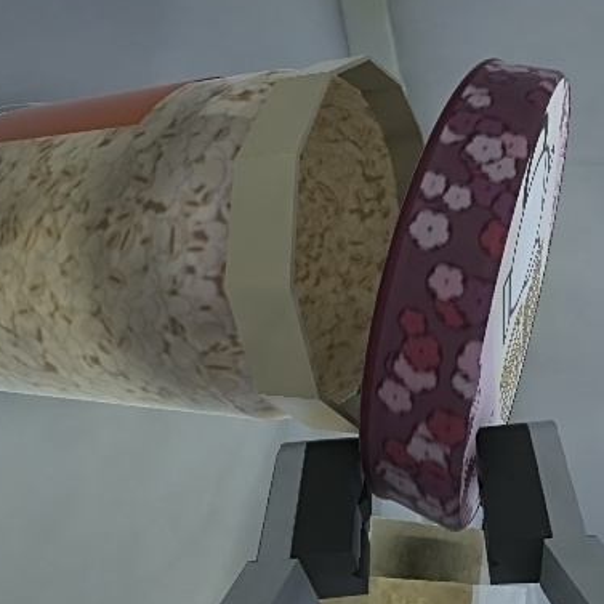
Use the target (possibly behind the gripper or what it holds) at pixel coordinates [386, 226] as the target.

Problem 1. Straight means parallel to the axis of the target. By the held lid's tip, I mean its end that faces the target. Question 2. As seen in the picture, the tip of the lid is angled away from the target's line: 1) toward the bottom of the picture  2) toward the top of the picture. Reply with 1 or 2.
2

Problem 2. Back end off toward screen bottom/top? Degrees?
Toward screen bottom, 17°

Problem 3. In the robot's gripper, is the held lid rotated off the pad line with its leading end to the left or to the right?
left

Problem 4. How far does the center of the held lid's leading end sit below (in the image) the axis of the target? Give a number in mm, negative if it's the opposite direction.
+8.3

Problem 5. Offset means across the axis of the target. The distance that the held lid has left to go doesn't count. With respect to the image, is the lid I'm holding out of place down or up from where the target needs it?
down

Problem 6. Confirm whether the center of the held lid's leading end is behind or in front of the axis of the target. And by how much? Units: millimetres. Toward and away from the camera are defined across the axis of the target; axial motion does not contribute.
in front, 0.2 mm
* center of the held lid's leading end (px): (457, 257)
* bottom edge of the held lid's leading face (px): (406, 473)
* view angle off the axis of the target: 67°
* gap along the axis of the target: 19.8 mm
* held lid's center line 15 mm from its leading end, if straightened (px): (516, 256)
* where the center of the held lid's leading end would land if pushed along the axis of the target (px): (386, 258)
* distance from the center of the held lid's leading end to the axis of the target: 8.3 mm
